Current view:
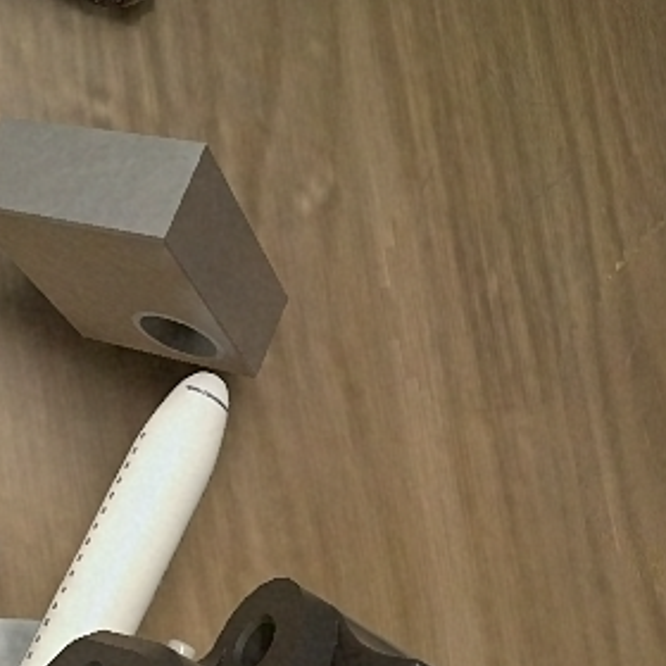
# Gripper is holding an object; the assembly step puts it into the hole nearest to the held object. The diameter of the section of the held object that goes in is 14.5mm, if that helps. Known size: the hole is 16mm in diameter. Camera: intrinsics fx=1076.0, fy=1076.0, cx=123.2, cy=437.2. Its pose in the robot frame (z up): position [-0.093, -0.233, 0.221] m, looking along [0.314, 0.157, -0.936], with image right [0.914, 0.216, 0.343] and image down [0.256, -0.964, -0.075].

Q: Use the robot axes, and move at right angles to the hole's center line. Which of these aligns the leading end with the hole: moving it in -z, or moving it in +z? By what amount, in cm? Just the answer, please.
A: -z, 0.1 cm
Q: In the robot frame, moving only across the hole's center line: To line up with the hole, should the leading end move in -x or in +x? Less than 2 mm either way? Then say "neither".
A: -x
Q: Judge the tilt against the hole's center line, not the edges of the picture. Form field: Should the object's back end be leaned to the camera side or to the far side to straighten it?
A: The back end should be leaned 5° to the far side.
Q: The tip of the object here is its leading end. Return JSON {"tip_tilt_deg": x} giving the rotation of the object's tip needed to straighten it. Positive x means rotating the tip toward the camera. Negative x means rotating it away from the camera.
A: {"tip_tilt_deg": 5}
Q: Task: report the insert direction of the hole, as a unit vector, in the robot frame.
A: [0.19, 0.98, 0.00]
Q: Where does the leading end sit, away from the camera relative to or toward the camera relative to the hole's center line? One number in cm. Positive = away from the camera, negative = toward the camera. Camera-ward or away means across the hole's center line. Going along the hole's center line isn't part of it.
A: 0.2
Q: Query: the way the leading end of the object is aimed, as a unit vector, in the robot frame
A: [0.27, 0.96, -0.06]
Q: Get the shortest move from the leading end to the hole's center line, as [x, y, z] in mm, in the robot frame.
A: [-9.1, 1.8, -1.4]
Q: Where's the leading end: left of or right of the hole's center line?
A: right
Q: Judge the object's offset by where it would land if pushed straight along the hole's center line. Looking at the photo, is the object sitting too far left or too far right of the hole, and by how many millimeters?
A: Too far right, 9 mm
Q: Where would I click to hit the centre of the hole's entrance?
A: [178, 337]
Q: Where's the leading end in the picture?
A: [214, 374]
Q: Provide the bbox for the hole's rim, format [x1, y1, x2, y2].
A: [139, 315, 217, 357]
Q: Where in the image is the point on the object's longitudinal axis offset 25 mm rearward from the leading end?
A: [159, 488]
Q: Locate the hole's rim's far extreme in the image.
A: [173, 349]
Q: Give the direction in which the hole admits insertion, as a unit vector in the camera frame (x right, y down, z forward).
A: [0.39, -0.90, 0.21]
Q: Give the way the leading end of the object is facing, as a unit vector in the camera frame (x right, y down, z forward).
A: [0.43, -0.85, 0.29]
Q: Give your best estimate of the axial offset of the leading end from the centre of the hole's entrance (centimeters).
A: 0.4 cm
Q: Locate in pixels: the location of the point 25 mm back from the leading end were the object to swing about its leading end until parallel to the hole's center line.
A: [164, 493]
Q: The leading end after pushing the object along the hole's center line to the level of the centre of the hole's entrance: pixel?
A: [221, 358]
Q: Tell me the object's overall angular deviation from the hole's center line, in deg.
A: 6°
